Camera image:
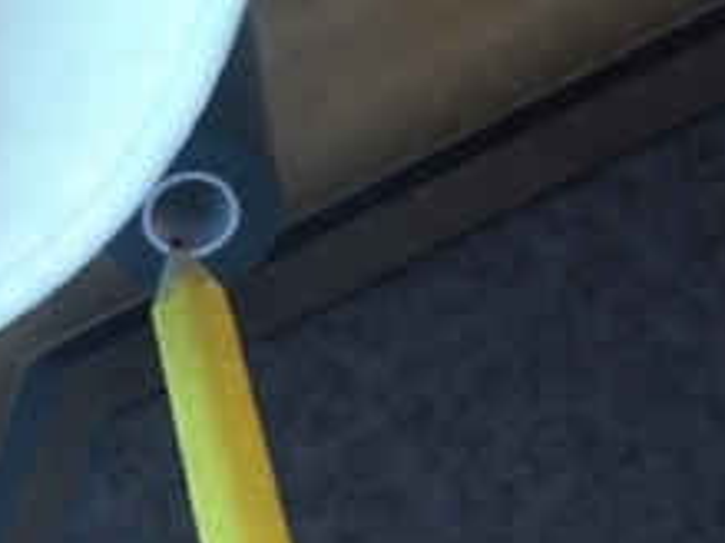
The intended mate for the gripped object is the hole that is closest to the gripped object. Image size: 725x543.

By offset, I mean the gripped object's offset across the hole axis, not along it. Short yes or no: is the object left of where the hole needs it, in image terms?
Yes

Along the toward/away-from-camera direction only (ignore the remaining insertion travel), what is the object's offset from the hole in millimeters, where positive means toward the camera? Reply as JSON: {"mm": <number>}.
{"mm": 2}

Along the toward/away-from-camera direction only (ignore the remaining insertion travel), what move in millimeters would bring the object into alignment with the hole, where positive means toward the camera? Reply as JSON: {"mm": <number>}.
{"mm": -2}

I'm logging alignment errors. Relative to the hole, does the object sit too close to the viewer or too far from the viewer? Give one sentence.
It sits too close to the viewer.

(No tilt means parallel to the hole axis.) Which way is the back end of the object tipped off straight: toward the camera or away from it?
The back end is tipped toward the camera.

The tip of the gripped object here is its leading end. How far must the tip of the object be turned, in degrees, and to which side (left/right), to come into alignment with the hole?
3.0 degrees, right
